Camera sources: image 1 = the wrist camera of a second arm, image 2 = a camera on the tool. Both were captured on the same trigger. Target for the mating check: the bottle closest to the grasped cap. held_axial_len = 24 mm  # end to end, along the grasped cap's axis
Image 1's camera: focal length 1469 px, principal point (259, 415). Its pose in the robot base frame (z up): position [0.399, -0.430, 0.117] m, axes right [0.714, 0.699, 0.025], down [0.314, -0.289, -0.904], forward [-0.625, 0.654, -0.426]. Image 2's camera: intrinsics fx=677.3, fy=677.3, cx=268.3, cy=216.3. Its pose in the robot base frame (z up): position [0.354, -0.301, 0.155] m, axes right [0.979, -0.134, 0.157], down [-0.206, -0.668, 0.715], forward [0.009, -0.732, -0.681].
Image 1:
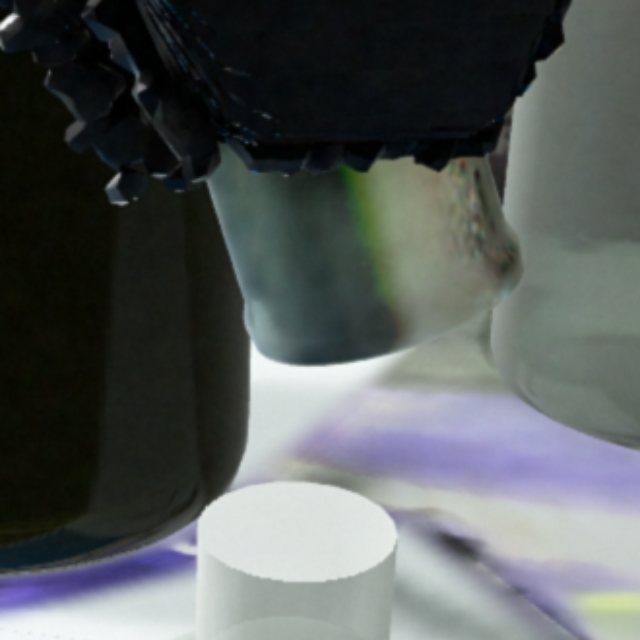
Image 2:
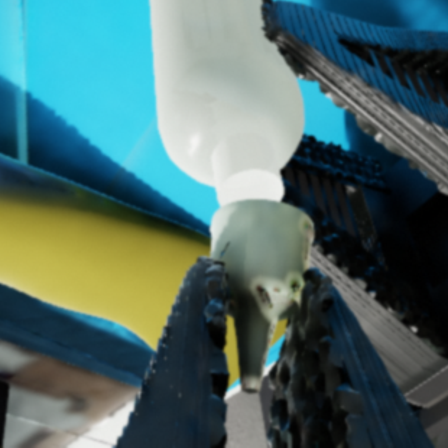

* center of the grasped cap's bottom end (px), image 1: (386, 301)
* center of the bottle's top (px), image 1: (297, 528)
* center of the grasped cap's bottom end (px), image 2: (262, 225)
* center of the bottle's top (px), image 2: (251, 194)
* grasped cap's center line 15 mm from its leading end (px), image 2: (254, 324)
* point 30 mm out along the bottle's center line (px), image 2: (282, 352)
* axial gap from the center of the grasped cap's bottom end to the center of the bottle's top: 12.0 mm
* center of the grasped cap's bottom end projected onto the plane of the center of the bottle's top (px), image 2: (251, 169)
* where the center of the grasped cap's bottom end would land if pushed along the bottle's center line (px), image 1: (373, 501)
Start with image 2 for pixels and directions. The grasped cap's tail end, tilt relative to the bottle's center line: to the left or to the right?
left
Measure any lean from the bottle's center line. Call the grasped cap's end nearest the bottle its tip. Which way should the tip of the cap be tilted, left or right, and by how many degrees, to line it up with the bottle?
Left, 14 degrees
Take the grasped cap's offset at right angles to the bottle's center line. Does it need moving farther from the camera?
Yes.
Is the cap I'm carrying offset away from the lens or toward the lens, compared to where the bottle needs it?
It's offset toward the lens.
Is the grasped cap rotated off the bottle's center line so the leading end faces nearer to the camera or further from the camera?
nearer
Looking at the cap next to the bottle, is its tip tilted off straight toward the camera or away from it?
Its tip is tilted off toward the camera.
